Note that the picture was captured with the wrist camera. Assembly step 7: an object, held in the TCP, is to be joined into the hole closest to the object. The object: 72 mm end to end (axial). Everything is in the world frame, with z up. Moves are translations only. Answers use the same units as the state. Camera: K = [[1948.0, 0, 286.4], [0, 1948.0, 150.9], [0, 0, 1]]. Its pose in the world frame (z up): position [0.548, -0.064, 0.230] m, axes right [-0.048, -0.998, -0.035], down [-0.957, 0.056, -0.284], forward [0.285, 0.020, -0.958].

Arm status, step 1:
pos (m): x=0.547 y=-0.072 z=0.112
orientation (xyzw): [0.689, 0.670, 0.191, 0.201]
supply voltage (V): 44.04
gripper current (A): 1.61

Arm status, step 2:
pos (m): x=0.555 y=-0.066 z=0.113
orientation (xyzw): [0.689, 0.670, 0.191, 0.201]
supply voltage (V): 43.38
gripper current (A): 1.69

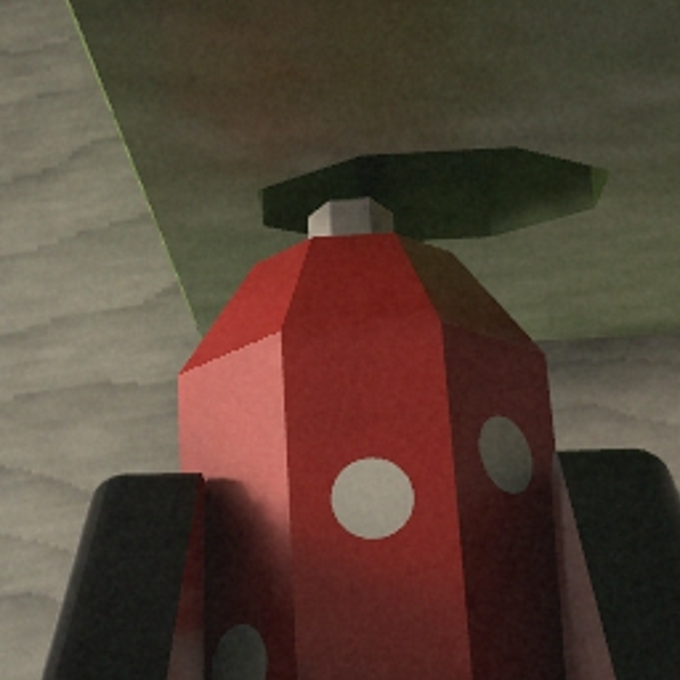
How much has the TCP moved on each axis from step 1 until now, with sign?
x=0.008 y=0.006 z=0.001
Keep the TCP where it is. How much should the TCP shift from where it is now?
x=0.000 y=0.000 z=0.000
